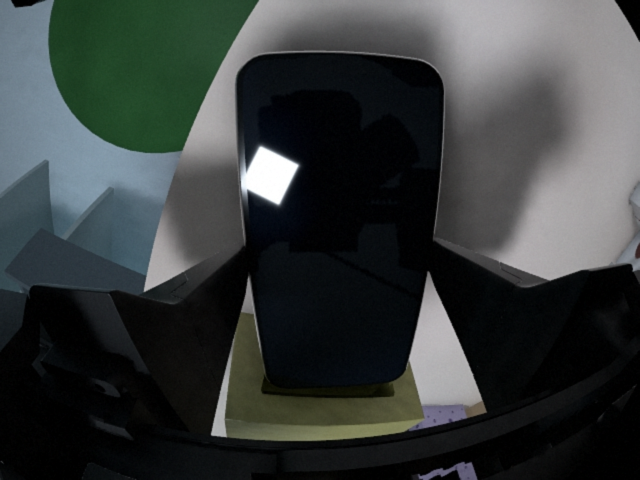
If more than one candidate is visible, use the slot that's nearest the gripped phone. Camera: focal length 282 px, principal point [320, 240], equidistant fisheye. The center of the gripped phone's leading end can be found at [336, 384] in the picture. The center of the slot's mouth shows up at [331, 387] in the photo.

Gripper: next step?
Tilt the gripped phone's tail end 14° right and 15° down in the image, pivoting on its leading end. Turn it 3° counterclockwise, as seen from its tail end. Then guide it straight in.

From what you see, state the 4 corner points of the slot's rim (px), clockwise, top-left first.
[261, 372], [391, 378], [395, 396], [259, 393]

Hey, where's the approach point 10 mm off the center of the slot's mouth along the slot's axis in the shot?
[336, 380]

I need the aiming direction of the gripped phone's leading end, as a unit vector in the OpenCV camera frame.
[0.01, 0.93, 0.37]

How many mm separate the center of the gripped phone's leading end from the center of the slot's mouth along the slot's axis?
9 mm

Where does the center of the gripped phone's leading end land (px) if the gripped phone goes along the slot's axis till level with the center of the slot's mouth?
[331, 390]

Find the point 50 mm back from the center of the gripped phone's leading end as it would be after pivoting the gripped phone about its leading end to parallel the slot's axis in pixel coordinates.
[373, 333]

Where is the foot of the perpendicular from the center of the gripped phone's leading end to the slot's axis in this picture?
[336, 381]
